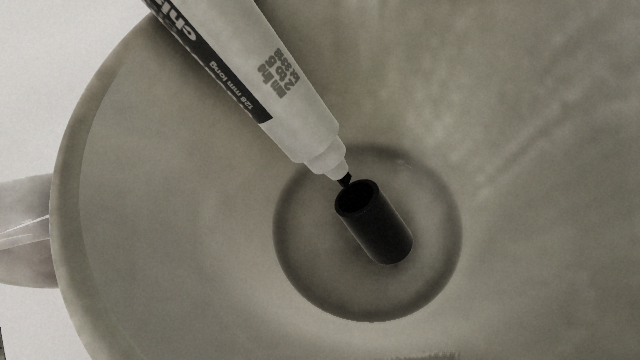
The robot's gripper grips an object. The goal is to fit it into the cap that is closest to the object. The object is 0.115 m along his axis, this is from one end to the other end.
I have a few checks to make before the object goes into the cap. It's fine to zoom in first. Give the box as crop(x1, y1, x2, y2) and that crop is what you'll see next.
crop(270, 90, 430, 250)
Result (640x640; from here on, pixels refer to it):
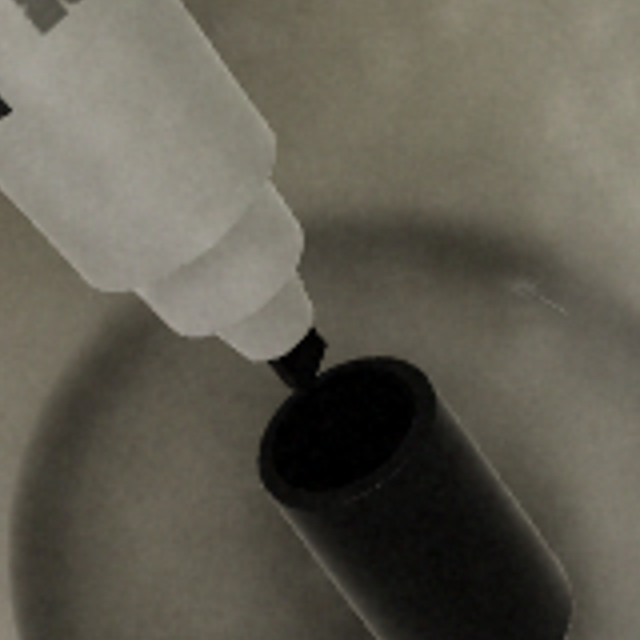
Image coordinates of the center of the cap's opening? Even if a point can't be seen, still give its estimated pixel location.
x=341, y=428
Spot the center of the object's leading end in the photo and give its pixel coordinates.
x=310, y=379
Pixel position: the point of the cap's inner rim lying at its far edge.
x=313, y=387
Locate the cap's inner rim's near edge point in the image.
x=373, y=474
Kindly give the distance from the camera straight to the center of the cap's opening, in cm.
8.2 cm
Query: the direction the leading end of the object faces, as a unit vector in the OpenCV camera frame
[0.56, 0.62, 0.54]
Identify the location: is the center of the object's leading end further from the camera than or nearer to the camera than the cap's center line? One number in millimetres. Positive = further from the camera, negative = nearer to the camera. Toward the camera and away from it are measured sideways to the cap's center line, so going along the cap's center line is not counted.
-0.2
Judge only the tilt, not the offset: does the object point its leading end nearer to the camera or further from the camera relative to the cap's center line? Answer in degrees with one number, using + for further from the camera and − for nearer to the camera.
0
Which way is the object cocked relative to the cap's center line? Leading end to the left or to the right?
Right
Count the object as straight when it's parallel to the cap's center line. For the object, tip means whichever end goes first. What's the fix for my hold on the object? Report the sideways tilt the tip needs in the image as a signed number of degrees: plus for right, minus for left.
-3°
